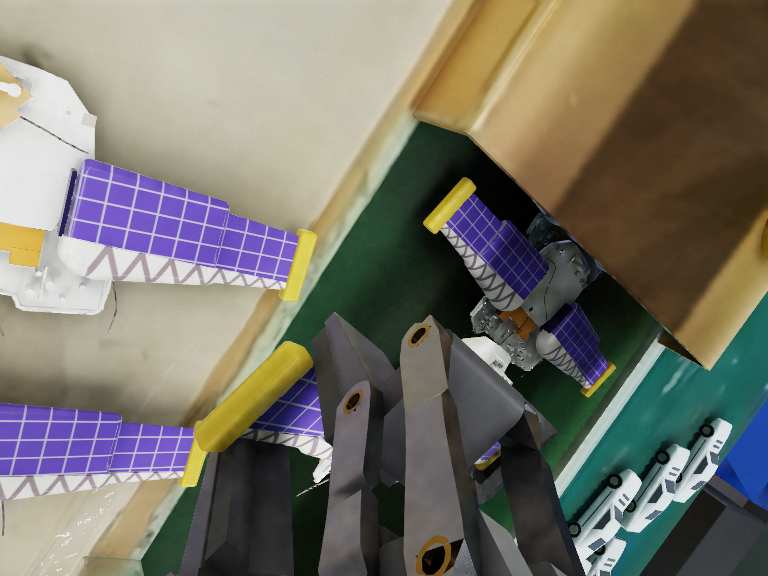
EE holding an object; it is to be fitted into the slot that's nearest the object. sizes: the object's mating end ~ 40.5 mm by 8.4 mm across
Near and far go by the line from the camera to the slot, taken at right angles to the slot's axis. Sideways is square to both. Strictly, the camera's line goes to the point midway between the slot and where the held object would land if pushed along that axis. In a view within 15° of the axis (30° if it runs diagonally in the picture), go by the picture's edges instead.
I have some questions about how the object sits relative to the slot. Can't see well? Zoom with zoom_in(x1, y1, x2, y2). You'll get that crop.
zoom_in(430, 390, 570, 530)
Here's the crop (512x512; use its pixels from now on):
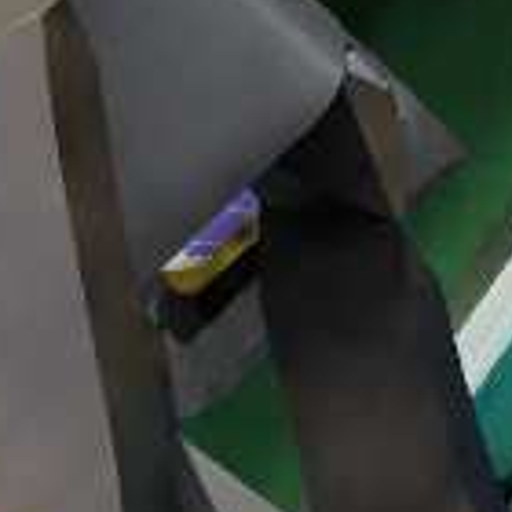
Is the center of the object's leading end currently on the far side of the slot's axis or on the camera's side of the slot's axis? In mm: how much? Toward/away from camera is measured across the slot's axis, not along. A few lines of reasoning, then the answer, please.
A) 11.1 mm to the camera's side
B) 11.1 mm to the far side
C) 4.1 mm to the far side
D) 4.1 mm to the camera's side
Leading end at (252, 216), slot at (235, 263)
Gap along the axis ≈ 15.7 mm
Pushed straight in, it lands at (272, 211)
Its miss has a component of 51.2 px towards the camera
Scale that way ≈ 4.63 px/mm
Offset = 51.2 / 4.63 = 11.1 mm
Final answer: A
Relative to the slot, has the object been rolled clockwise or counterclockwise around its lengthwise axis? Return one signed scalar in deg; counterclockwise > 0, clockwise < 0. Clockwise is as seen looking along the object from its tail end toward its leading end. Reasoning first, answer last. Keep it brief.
Across its leading end, its midline runs from (179, 281) to (327, 151)
Matched to the slot, that would run from (181, 284) to (324, 148)
So it's rolled about 2° clockwise
Final answer: -2
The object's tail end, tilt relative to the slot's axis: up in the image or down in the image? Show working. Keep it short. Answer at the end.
Leading end at (252, 216)
10 mm back along its center line: (240, 213)
If it were straight, that would be at (239, 220)
The difference has a component of 5.6 px up in the image
At about 5.34 px/mm, that's 5.6 / 5.34 = 1.0 mm
Its tail end leans asin(1.0 / 10) = 6° that way, so its leading end points down in the image
Final answer: Up
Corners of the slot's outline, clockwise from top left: (152, 312), (288, 177), (322, 213), (183, 349)
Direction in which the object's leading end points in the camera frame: [0.42, 0.30, 0.85]
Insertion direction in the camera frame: [0.44, 0.19, 0.88]
